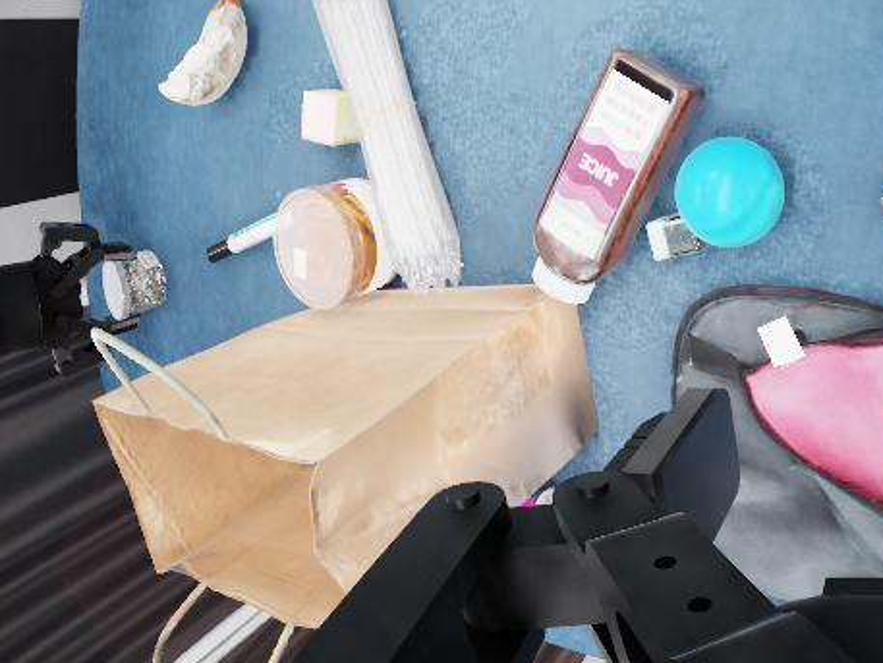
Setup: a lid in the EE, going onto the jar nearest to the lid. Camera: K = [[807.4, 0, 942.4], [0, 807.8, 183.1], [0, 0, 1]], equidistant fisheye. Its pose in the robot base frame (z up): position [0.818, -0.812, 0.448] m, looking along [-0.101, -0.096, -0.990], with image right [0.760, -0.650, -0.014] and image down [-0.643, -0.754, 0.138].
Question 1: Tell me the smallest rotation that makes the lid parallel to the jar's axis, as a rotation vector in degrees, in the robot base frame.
[9, 5, 0]
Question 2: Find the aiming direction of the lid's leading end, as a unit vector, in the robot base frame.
[0.09, -0.15, -0.98]
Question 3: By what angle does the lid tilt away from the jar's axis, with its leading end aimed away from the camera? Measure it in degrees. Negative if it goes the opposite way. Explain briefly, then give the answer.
If it were straight, the lid would be seen about 61° from end-on
It's seen about 70° from end-on
Its back end leans 70 - 61 = 9° away from the camera, so its leading end points towards the camera
Answer: -9
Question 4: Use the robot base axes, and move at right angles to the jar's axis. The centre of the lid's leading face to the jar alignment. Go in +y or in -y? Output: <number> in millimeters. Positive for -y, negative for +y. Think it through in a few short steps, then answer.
Move down in the image ≈ 0.6 mm, along [-0.48, -0.88, 0.00]
Move away from the camera ≈ -2.7 mm, along [-0.88, 0.48, 0.00]
y: 0.6 × -0.88 + -2.7 × 0.48 = -1.8 mm
Answer: 1.8
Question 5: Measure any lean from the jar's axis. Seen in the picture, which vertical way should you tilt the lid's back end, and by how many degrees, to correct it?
Down, 5°
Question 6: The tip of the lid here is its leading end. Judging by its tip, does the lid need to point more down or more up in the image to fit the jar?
up
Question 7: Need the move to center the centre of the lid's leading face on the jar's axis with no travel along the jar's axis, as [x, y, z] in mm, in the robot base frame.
[2.1, -1.8, 0.0]
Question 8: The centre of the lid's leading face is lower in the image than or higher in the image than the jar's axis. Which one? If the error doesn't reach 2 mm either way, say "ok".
ok
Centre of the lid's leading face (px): (119, 287)
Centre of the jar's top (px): (127, 286)
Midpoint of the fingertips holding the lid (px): (134, 284)
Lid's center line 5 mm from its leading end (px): (115, 288)
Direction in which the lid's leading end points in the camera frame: [0.18, -0.08, 0.98]
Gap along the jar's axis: 8.8 mm
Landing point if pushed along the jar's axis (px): (126, 285)
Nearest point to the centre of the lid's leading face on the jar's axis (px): (121, 288)
